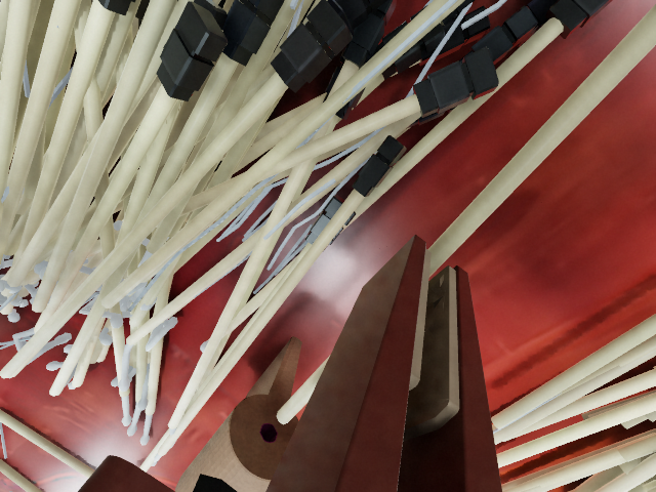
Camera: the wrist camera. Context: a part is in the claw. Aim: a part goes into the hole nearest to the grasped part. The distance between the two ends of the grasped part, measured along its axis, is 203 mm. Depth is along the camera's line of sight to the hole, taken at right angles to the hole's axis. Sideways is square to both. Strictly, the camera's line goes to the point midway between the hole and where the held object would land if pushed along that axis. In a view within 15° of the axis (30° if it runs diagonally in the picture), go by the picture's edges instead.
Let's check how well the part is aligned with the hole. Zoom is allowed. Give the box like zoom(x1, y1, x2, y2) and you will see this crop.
zoom(240, 370, 350, 480)
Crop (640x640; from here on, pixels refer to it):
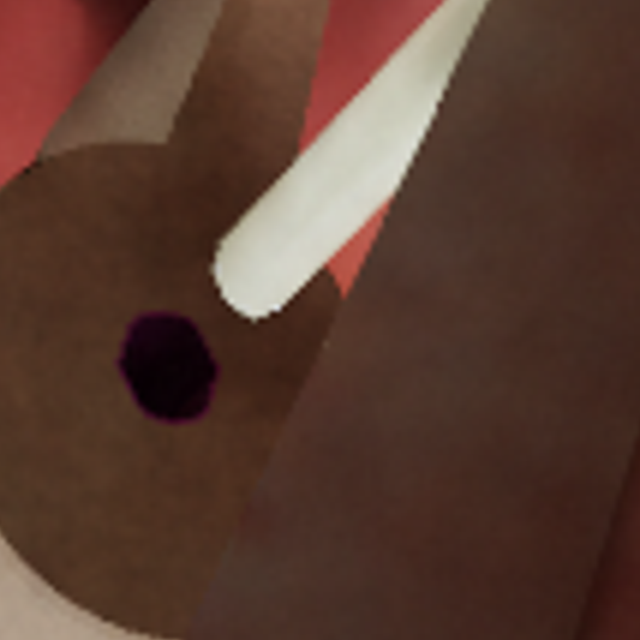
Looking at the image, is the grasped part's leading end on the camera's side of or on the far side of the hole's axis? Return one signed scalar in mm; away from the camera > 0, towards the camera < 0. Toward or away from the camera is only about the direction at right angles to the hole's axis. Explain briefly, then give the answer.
Leading end at (250,275), hole at (169,366)
Gap along the axis ≈ 6.8 mm
Pushed straight in, it lands at (195,335)
Its miss has a component of 40.5 px away from the camera
Scale that way ≈ 14.41 px/mm
Offset = 40.5 / 14.41 = 2.8 mm
Final answer: 2.8
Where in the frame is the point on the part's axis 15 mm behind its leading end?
(383,135)
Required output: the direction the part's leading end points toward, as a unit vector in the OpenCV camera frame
[-0.56, 0.74, 0.38]
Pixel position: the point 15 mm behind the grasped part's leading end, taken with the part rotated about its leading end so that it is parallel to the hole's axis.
(381,130)
